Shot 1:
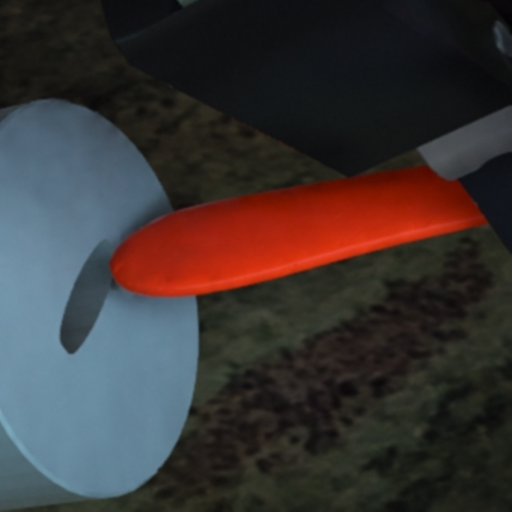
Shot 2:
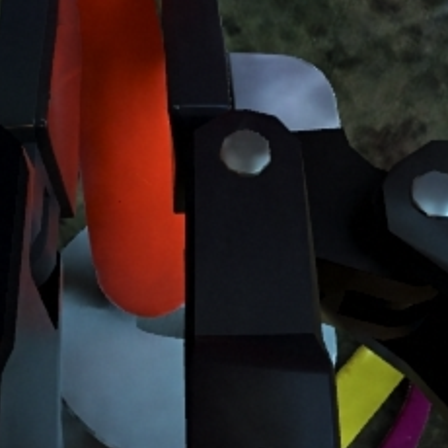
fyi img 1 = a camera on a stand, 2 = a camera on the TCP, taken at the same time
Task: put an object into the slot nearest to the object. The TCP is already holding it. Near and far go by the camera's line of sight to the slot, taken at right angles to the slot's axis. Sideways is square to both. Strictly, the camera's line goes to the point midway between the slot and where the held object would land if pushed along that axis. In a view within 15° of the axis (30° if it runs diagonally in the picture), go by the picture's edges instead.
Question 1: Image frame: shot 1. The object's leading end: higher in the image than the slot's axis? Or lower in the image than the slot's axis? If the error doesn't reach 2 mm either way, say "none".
Higher
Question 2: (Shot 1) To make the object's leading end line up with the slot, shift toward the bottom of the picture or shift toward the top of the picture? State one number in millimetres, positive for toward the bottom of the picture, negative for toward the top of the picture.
4.0
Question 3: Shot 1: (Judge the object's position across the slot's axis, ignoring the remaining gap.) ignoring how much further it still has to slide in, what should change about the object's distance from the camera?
make it closer
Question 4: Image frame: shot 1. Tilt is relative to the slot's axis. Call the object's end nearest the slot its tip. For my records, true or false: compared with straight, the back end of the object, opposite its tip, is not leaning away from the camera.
False
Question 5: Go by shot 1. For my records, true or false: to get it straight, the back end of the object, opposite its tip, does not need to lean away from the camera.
True
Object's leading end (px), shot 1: [109, 265]
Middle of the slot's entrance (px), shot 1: [88, 295]
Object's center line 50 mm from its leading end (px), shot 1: [417, 204]
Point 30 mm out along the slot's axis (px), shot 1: [250, 265]
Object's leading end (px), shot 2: [152, 315]
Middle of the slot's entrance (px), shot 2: [191, 323]
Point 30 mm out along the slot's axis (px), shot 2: [228, 243]
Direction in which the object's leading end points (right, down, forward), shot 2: [0.15, 0.80, 0.58]
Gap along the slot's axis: 0.2 mm
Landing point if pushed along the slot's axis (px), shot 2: [152, 315]
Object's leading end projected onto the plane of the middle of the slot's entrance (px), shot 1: [108, 265]
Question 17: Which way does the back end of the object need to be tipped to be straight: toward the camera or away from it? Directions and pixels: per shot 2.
The back end needs to be tipped toward the camera.
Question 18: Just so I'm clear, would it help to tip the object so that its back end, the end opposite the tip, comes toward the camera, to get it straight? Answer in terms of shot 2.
Yes
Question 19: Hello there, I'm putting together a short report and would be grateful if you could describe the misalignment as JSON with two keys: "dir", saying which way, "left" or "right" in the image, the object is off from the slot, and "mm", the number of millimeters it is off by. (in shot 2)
{"dir": "left", "mm": 7.9}
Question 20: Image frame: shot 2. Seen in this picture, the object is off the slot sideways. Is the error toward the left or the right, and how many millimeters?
Toward the left, 7.9 mm
